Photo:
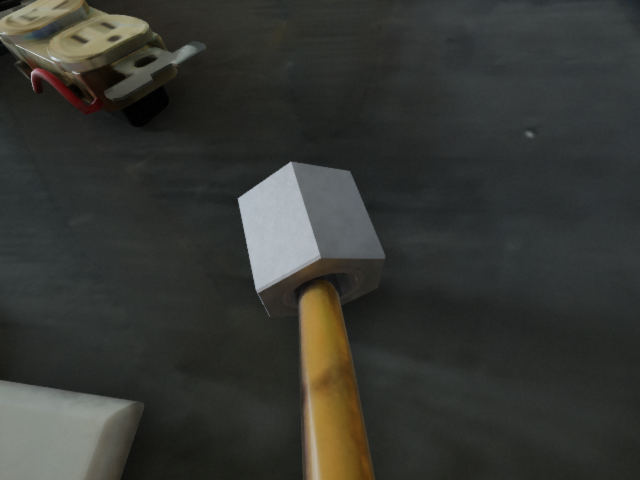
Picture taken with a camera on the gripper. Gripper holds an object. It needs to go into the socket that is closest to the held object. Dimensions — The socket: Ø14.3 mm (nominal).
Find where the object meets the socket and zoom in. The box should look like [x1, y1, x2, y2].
[180, 210, 440, 470]
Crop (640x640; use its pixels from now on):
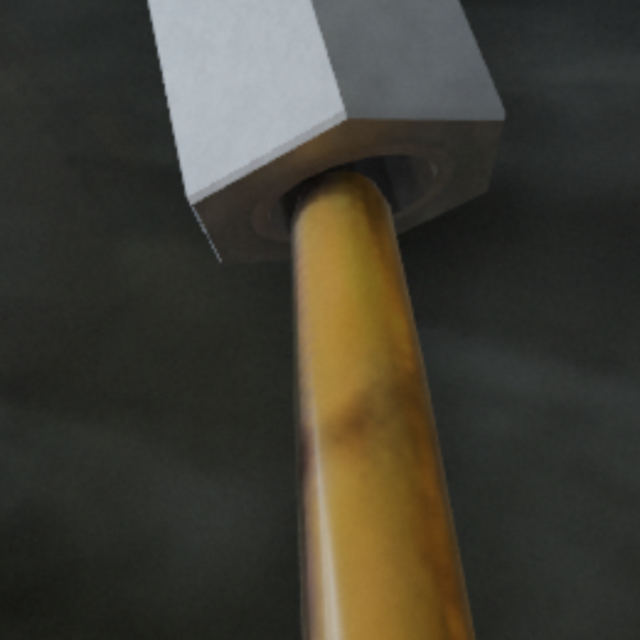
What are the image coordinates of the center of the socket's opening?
(354, 197)
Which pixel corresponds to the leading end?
(339, 198)
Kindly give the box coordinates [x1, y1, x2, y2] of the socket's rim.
[268, 154, 436, 235]
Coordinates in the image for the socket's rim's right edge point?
(438, 172)
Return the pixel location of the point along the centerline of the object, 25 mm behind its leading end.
(376, 533)
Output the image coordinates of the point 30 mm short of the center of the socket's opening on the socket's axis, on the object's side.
(477, 605)
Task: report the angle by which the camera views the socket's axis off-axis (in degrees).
68.2°
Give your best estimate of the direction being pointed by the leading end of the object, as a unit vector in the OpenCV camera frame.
[-0.09, -0.66, 0.74]
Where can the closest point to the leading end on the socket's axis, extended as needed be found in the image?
(358, 211)
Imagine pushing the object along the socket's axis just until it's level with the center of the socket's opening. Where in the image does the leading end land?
(335, 183)
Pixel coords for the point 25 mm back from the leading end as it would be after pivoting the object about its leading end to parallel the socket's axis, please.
(441, 548)
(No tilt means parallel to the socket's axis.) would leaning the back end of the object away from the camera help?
yes
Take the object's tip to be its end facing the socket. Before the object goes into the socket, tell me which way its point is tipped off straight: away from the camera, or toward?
Away
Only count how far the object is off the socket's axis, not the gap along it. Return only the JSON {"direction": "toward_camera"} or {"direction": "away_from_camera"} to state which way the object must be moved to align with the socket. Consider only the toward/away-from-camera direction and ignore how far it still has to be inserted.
{"direction": "away_from_camera"}
